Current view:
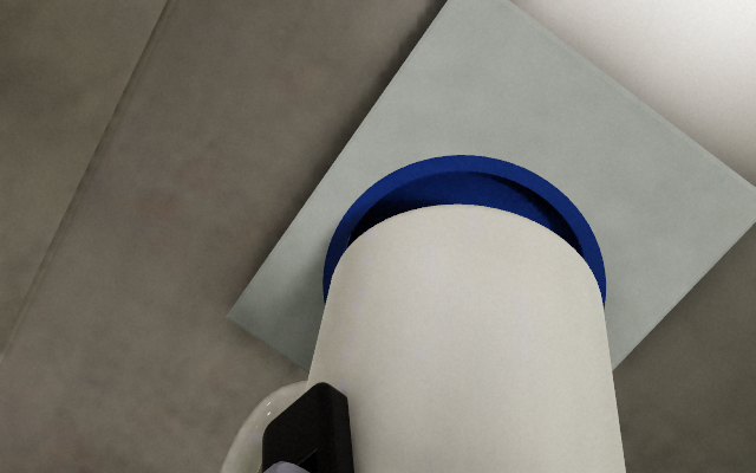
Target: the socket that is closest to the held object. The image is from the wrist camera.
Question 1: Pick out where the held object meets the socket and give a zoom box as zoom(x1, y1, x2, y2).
zoom(180, 23, 630, 473)
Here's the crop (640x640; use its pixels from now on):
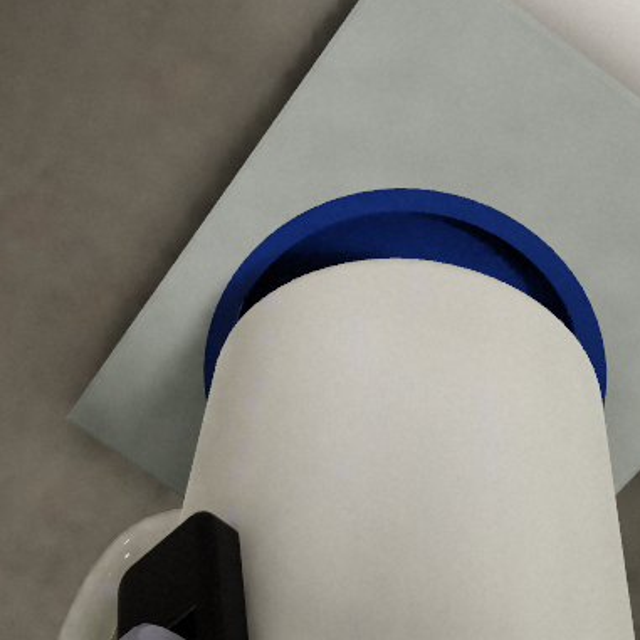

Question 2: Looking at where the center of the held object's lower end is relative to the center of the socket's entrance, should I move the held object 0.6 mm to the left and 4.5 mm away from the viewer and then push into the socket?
No. Swing the held object's tail end 3° to the right and 22° toward the viewer, pivoting on its leading end. Then make that move, and push it straight in.

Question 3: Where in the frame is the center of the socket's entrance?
[400, 384]

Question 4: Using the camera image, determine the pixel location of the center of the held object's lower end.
[403, 396]

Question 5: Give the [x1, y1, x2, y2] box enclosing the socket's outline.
[226, 211, 583, 540]

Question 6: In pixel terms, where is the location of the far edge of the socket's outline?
[397, 541]

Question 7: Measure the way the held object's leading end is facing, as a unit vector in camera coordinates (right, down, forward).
[0.15, -0.65, 0.75]

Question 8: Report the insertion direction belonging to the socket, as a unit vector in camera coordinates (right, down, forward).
[0.11, -0.31, 0.94]

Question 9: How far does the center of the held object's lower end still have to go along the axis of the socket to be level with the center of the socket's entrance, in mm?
17.8 mm

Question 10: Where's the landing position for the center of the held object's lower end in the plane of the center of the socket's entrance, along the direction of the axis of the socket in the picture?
[403, 367]

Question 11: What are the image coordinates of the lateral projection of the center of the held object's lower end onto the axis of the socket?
[400, 415]
